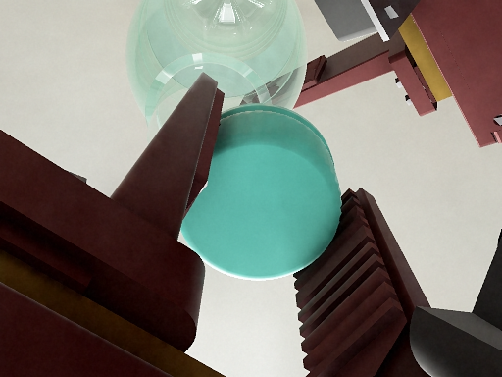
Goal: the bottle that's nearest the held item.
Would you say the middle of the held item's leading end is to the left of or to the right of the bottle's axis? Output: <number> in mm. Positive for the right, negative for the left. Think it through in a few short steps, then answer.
Leading end at (258, 176), bottle at (209, 116)
Gap along the axis ≈ 28.1 mm
Pushed straight on, it lands at (255, 125)
Its miss has a component of 47.0 px to the right
Scale that way ≈ 3.78 px/mm
Offset = 47.0 / 3.78 = 12.4 mm
Answer: 12.4
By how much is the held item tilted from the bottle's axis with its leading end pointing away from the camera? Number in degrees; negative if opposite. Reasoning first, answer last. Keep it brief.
If it were straight, the held item would be seen about 29° from end-on
It's seen about 25° from end-on
Its rear end leans 29 - 25 = 4° nearer to the camera, so its leading end points further from the camera
Answer: 4
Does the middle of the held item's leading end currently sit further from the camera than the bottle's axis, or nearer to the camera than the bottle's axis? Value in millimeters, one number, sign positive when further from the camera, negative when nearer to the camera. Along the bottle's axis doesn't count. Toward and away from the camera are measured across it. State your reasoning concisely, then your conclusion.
Leading end at (258, 176), bottle at (209, 116)
Gap along the axis ≈ 28.1 mm
Pushed straight on, it lands at (255, 125)
Its miss has a component of 5.7 px further from the camera
Scale that way ≈ 3.51 px/mm
Offset = 5.7 / 3.51 = 1.6 mm
Answer: 1.6
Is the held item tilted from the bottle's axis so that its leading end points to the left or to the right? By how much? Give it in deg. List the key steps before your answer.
Leading end at (258, 176)
10 mm back along its center line: (258, 197)
If it were straight, that would be at (259, 200)
The difference has a component of 1.2 px to the left
At about 4.92 px/mm, that's 1.2 / 4.92 = 0.2 mm
Its rear end leans asin(0.2 / 10) = 1° that way, so its leading end points to the right
Answer: 1 degree right
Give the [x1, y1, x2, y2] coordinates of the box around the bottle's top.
[144, 53, 272, 172]
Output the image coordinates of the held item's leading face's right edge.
(333, 181)
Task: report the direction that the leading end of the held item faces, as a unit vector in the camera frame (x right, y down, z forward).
[0.01, -0.44, 0.90]
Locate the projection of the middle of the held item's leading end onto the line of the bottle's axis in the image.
(201, 167)
